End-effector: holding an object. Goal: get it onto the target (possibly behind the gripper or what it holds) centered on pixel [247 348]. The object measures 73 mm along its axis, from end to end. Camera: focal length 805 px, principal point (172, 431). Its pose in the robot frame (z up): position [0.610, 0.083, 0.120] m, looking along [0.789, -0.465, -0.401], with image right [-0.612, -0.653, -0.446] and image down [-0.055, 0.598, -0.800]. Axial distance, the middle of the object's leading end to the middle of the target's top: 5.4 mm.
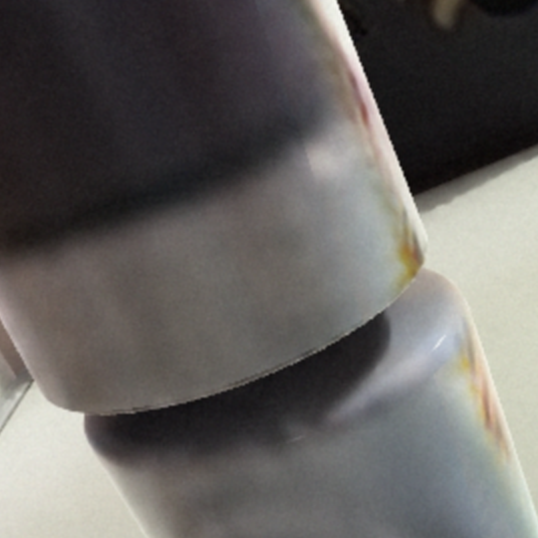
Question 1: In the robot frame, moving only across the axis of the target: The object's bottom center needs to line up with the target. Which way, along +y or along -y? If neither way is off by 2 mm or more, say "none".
none
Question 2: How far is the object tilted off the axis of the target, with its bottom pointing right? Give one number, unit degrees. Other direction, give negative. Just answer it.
-1
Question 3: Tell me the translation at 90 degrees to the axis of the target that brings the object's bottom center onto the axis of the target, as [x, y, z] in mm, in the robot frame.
[-1.7, -0.6, 0.0]
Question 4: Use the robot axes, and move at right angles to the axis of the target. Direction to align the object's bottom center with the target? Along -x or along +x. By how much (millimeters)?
1.7 mm -x
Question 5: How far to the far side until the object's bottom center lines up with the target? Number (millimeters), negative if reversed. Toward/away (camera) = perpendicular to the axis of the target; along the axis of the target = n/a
-1.0
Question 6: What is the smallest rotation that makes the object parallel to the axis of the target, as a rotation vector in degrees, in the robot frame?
[0, 1, 0]
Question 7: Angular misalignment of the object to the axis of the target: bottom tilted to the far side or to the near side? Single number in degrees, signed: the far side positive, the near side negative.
0
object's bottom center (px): (213, 310)
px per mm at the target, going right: 9.1
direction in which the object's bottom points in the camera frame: [0.43, 0.80, 0.41]
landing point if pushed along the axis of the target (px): (233, 351)
